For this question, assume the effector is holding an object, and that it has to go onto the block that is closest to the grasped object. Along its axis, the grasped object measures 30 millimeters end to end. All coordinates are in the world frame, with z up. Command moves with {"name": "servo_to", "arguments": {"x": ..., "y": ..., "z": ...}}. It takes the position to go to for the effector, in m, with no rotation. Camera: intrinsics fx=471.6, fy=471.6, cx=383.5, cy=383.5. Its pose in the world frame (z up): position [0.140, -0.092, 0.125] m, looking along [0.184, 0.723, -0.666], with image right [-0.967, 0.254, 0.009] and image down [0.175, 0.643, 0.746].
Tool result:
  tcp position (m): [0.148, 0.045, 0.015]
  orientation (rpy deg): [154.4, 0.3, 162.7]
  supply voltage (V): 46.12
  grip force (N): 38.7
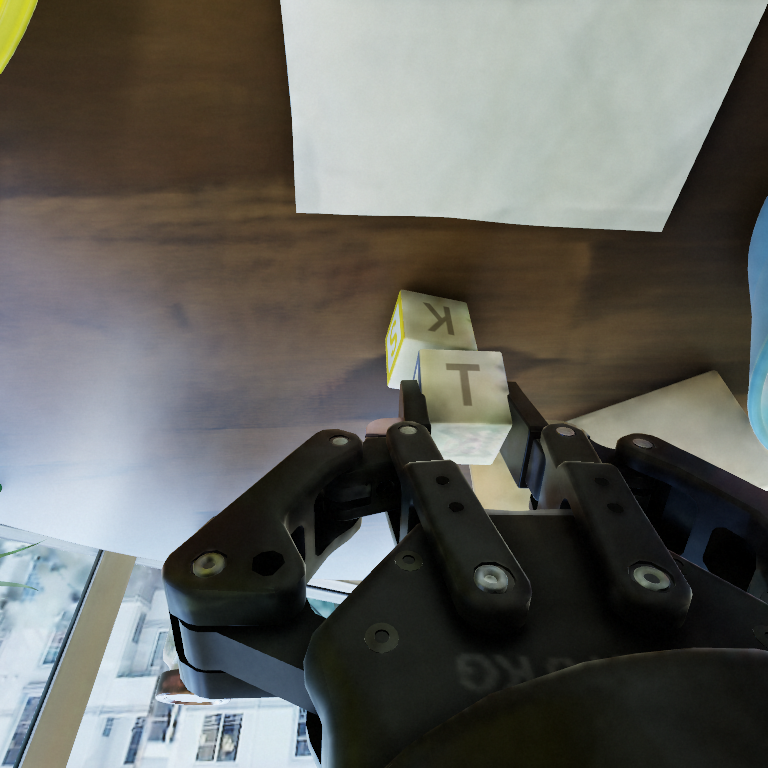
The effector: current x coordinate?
0.148
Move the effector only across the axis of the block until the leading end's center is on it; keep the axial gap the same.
{"name": "servo_to", "arguments": {"x": 0.156, "y": 0.046, "z": 0.015}}
